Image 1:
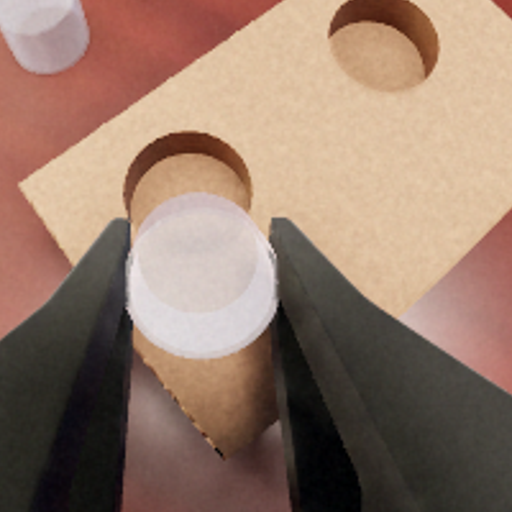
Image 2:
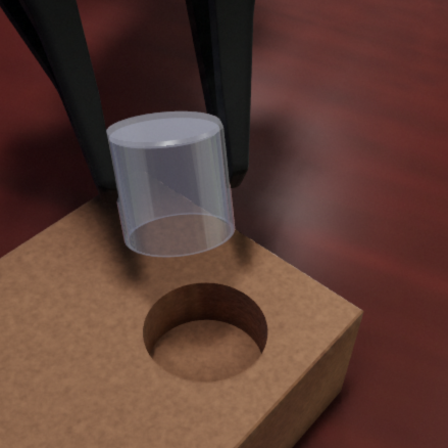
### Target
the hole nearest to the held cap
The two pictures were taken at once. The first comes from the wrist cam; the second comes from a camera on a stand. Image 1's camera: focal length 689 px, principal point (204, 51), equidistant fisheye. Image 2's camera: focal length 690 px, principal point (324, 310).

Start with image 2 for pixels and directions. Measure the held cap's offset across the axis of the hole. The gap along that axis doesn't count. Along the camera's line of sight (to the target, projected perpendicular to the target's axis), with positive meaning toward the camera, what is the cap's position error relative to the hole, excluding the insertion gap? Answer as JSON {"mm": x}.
{"mm": -17.2}
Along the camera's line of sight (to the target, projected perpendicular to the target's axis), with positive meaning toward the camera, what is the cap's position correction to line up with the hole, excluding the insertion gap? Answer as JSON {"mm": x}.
{"mm": 17.2}
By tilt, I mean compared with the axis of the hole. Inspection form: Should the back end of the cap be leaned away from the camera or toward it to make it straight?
The back end should be leaned 22° toward the camera.
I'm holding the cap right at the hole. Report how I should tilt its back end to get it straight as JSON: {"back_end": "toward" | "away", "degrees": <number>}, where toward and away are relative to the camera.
{"back_end": "toward", "degrees": 22}
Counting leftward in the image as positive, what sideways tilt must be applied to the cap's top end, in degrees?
-6°
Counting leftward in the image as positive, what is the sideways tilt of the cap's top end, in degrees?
6°
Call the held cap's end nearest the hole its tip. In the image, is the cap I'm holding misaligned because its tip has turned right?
Yes
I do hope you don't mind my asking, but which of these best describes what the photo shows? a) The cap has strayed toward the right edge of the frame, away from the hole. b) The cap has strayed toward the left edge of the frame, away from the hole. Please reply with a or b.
b
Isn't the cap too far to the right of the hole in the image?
No
